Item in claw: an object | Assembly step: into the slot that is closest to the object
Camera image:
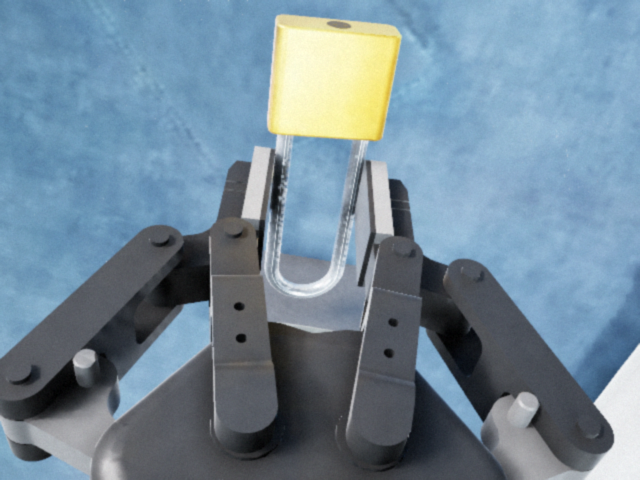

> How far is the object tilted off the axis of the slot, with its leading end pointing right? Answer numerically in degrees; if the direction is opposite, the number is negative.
+0.8

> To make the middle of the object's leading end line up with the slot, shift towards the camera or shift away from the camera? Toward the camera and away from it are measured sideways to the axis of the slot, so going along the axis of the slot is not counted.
towards

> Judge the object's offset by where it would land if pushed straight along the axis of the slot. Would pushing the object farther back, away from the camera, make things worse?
Yes

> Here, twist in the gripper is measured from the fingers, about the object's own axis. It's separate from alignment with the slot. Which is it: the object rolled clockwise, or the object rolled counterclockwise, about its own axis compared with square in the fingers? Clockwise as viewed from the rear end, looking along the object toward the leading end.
counterclockwise

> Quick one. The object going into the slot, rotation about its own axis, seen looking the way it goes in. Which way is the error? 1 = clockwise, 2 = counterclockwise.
2

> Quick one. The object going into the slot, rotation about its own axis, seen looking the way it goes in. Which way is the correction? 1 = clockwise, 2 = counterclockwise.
1

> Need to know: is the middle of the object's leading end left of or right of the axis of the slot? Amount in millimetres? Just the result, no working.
8.1 mm left

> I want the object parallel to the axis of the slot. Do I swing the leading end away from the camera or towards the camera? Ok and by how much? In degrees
0.4° away

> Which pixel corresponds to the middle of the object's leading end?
x=300, y=296

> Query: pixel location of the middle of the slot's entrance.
x=316, y=335

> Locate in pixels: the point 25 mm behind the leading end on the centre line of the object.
x=308, y=240

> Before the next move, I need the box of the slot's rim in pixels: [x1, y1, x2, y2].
[274, 324, 357, 348]

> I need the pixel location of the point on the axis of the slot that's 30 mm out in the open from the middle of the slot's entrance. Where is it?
x=327, y=270

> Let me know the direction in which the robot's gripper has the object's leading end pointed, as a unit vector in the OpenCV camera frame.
[-0.12, 0.83, 0.55]
